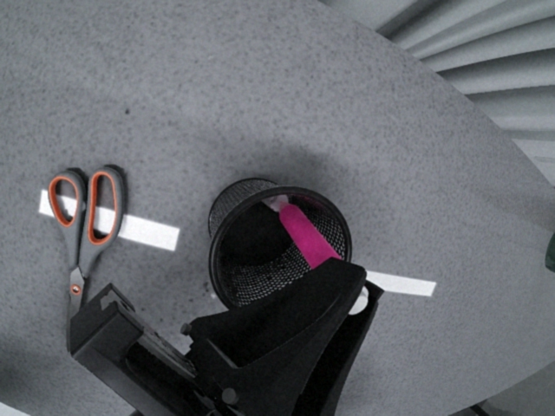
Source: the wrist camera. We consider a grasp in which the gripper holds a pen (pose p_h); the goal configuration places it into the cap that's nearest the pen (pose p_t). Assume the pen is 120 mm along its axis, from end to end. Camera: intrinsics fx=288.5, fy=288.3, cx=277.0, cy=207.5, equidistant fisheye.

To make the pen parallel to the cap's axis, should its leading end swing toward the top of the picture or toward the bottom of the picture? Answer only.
down
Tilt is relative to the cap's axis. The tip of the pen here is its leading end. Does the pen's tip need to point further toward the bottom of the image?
Yes
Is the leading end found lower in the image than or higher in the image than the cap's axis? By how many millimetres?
higher, 0.2 mm
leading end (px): x=280, y=202
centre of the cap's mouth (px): x=279, y=201
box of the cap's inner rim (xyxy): [270, 192, 288, 210]
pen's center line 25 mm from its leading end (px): x=290, y=216
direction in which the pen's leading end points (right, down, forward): [-0.27, -0.39, 0.88]
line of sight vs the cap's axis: 19.2 degrees
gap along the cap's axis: 4.0 mm
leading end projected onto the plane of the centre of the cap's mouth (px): x=279, y=201
